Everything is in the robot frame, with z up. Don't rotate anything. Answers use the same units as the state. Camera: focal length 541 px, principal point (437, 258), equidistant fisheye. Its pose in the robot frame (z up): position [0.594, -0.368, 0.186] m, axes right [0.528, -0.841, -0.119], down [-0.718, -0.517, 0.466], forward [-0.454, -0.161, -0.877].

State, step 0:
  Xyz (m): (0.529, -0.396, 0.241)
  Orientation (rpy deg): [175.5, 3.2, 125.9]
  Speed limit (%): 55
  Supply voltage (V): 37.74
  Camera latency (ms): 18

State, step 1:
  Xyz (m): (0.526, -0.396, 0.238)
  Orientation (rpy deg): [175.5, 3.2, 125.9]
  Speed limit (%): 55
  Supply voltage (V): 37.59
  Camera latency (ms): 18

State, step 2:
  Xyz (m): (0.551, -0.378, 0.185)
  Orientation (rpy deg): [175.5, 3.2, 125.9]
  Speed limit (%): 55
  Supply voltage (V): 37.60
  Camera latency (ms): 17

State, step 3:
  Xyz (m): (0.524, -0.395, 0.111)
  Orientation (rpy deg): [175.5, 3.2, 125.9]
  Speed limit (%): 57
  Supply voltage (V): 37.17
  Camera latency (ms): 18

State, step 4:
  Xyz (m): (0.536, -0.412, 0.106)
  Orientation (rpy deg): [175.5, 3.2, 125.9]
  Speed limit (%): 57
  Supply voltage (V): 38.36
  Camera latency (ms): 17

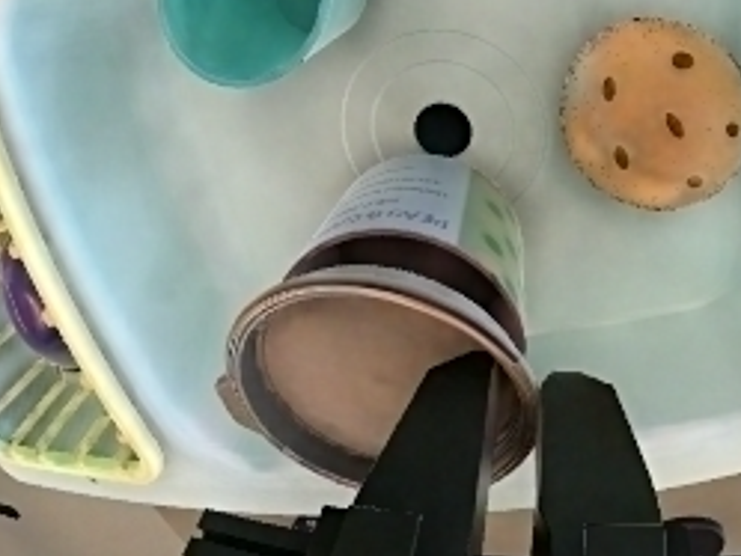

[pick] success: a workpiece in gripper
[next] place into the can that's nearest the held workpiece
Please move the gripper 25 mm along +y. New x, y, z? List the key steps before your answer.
Now at (0.536, -0.412, 0.106)
Move by (0.000, 0.025, 0.000)
x: 0.536 + 0.000 = 0.536
y: -0.412 + 0.025 = -0.387
z: 0.106 + 0.000 = 0.106
So: (0.536, -0.387, 0.106)

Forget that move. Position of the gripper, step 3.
(0.524, -0.395, 0.111)
